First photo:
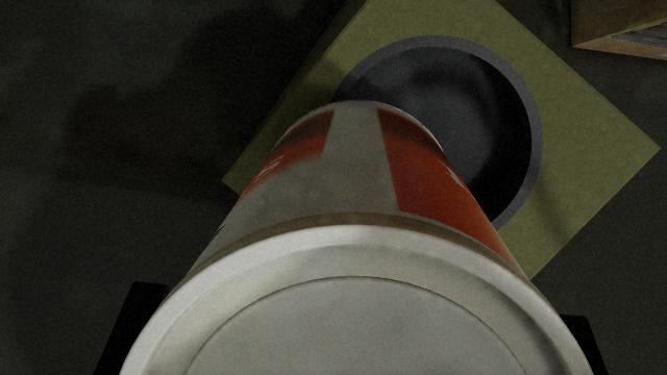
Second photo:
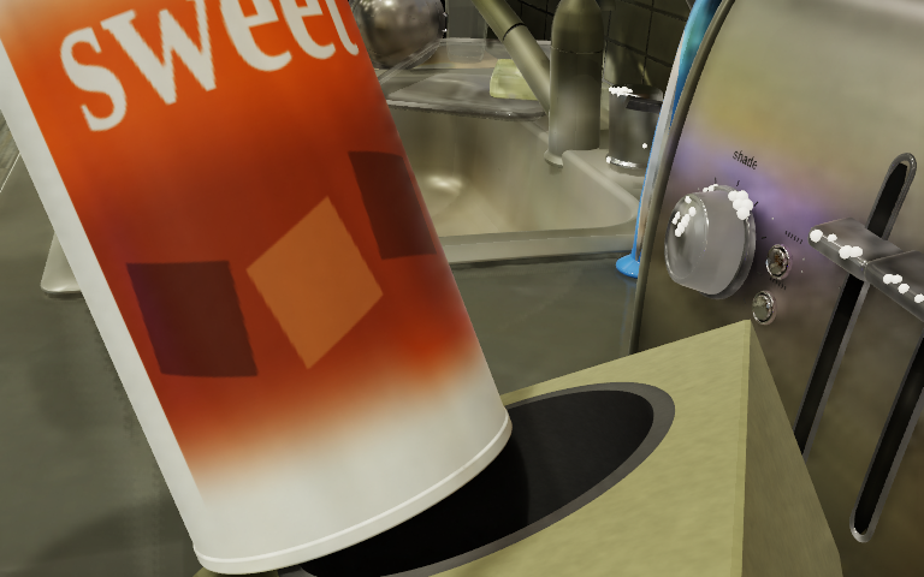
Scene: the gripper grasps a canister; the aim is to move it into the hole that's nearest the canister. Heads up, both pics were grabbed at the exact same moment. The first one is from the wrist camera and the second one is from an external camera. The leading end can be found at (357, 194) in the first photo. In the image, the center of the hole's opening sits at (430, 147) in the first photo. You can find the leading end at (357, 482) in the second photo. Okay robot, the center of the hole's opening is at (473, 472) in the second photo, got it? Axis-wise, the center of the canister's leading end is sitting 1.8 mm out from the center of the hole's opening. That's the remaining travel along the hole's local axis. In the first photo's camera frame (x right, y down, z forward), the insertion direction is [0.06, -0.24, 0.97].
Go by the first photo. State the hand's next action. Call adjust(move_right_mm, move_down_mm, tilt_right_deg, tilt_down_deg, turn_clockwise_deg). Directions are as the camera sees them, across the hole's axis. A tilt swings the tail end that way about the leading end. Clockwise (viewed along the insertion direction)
adjust(28.6, -19.0, -2, 1, 0)
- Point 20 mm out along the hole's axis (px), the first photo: (434, 158)
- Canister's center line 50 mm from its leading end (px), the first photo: (356, 229)
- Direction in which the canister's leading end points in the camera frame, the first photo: [0.03, -0.22, 0.97]
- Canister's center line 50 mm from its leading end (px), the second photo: (274, 281)
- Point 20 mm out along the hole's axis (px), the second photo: (436, 385)
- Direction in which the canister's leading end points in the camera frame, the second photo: [0.35, 0.93, 0.13]
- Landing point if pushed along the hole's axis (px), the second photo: (360, 488)
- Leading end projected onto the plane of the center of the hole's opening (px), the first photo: (357, 193)
